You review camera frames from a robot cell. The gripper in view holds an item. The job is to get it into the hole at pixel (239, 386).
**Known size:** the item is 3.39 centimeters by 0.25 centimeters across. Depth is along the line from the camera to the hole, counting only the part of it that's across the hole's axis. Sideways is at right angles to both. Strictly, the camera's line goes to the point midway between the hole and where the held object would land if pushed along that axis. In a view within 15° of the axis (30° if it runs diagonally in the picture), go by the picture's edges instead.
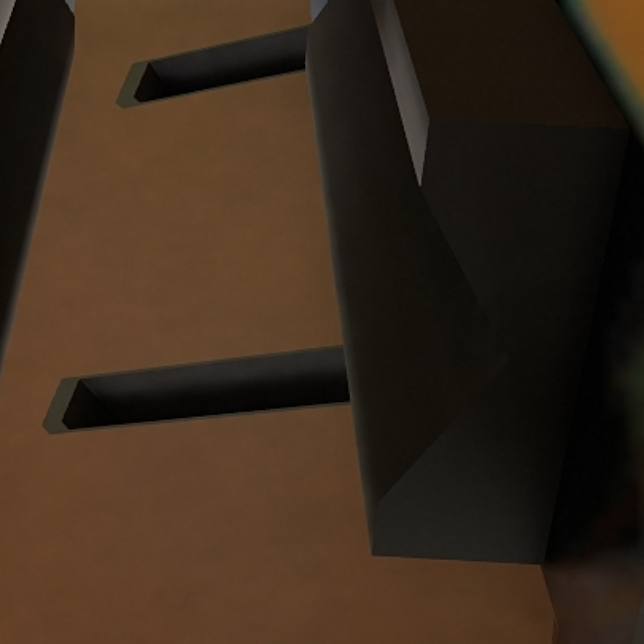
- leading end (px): (191, 33)
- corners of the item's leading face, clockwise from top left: (21, 17), (367, 32), (368, 50), (19, 35)
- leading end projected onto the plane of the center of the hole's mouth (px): (317, 228)
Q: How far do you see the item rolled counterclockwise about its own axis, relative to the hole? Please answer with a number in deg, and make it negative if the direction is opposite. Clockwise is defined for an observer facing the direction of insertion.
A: 9.9
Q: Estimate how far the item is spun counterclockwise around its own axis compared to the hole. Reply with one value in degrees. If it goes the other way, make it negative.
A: 9.9
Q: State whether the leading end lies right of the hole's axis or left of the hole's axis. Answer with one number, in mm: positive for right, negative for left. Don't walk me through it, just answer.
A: 14
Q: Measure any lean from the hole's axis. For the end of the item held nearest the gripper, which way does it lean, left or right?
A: right
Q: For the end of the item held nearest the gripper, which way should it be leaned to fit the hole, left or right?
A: left
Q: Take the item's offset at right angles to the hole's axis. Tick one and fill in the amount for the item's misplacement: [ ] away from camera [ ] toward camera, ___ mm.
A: Away from camera, 10 mm
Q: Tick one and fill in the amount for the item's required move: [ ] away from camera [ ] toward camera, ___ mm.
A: Toward camera, 10 mm
